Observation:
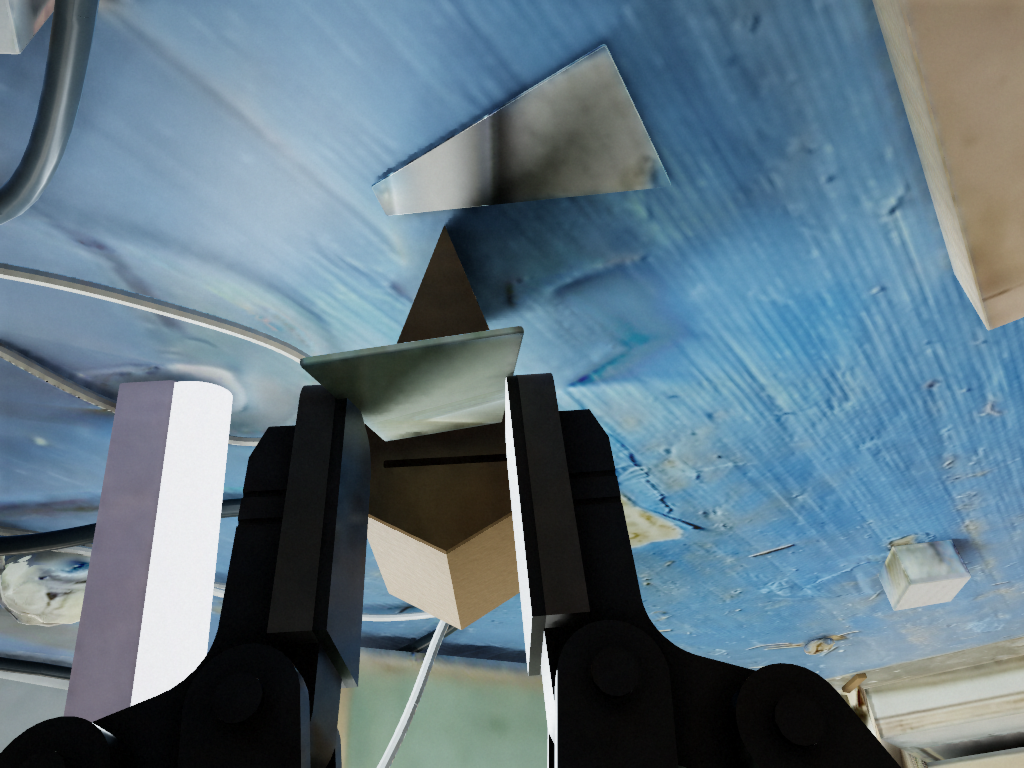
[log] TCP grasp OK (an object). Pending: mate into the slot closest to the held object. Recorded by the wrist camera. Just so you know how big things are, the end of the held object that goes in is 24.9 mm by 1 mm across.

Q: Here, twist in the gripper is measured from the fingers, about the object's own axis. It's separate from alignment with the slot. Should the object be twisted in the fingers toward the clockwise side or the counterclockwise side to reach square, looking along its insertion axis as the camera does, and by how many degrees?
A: the clockwise side, 6 degrees
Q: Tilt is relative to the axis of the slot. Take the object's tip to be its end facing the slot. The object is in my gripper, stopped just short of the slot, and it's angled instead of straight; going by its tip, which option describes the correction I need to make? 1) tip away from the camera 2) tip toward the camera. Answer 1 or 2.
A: 2
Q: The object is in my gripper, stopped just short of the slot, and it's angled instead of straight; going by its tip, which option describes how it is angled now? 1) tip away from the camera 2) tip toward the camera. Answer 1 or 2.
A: 1
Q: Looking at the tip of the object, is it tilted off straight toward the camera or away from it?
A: Away
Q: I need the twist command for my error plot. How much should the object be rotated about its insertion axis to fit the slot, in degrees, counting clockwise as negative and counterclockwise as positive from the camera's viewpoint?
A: -7°
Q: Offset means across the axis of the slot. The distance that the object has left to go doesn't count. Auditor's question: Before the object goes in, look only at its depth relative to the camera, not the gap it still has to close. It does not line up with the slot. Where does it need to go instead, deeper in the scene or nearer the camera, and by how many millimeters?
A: Nearer the camera, 4.2 mm
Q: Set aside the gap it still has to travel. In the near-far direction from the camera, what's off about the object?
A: It's too far from the camera.
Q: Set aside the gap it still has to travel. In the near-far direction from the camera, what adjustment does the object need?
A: Move it nearer the camera.
